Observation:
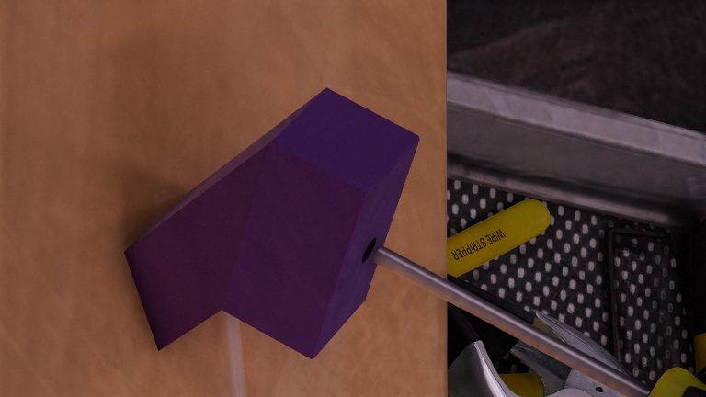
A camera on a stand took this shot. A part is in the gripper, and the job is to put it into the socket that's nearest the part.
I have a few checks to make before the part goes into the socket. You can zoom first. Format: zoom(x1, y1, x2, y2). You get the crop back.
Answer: zoom(340, 180, 500, 340)
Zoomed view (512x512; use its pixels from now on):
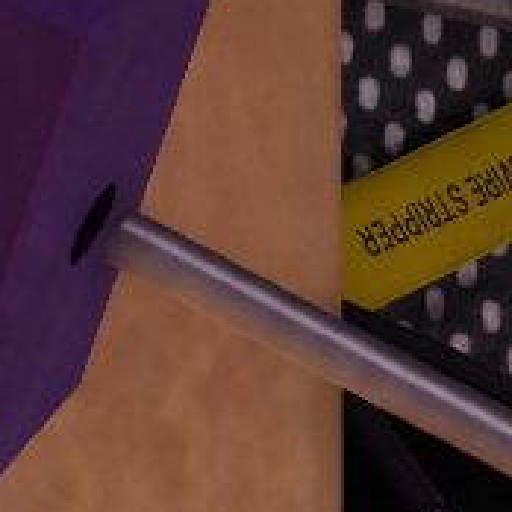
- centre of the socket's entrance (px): (92, 224)
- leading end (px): (111, 230)
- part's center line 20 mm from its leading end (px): (332, 346)
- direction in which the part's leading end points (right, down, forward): [-0.86, -0.45, 0.24]
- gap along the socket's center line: 3.0 mm
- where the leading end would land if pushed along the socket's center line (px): (78, 213)
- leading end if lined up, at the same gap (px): (125, 241)
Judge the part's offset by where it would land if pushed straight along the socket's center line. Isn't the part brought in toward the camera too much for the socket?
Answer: Yes
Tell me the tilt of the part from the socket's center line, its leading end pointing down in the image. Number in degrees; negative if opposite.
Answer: 0
